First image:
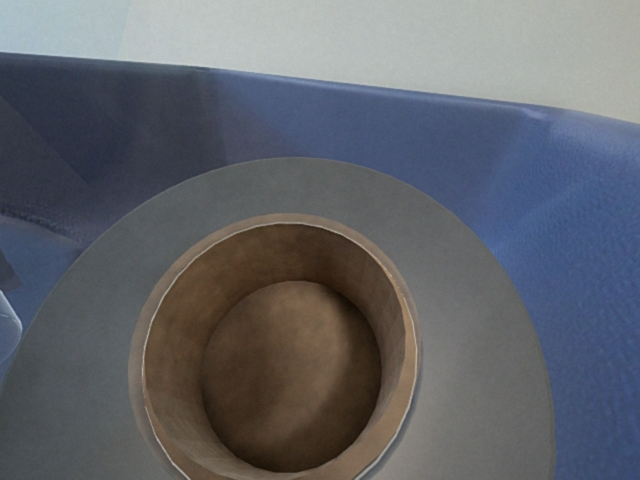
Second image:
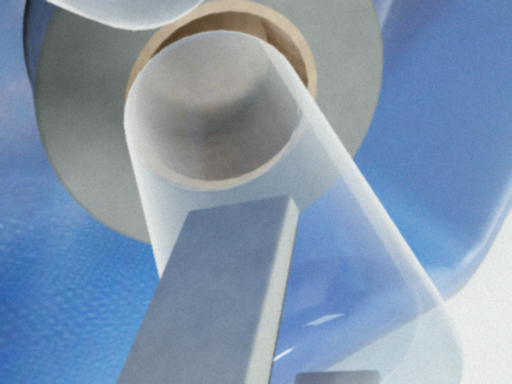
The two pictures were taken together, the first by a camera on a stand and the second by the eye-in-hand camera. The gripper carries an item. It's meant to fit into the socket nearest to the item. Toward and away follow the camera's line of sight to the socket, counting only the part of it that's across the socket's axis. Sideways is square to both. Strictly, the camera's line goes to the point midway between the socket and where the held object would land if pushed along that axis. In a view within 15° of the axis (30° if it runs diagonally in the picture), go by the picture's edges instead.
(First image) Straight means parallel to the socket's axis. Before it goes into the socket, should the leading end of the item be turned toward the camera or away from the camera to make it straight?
toward
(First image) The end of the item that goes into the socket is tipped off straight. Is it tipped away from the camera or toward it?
away
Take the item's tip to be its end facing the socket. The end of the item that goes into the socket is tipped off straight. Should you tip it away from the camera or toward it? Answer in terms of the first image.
toward
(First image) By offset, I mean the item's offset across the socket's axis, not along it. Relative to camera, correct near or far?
Far
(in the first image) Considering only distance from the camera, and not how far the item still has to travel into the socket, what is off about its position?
It is too close to the camera
